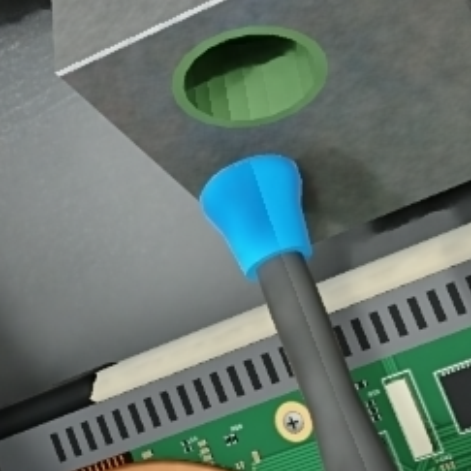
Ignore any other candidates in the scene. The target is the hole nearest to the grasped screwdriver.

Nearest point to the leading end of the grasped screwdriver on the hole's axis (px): (259, 126)
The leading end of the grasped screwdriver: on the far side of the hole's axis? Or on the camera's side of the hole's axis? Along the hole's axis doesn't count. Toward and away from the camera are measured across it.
Far side
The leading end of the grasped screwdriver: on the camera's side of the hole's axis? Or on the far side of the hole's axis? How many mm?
11.4 mm to the far side
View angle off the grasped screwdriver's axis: 66.0 deg
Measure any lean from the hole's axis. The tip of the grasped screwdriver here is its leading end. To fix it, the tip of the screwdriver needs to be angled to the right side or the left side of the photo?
It needs to be angled to the right side.
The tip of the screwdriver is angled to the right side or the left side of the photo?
It is angled to the left side.
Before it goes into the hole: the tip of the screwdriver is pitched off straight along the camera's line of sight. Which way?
Toward the lens
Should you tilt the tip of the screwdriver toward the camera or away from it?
away
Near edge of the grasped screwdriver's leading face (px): (243, 156)
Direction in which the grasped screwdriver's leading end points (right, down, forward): [-0.36, -0.80, 0.49]
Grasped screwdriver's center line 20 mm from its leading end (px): (296, 306)
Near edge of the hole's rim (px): (243, 35)
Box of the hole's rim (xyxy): [184, 34, 316, 120]
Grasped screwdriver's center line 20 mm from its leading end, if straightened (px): (267, 303)
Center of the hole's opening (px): (250, 78)
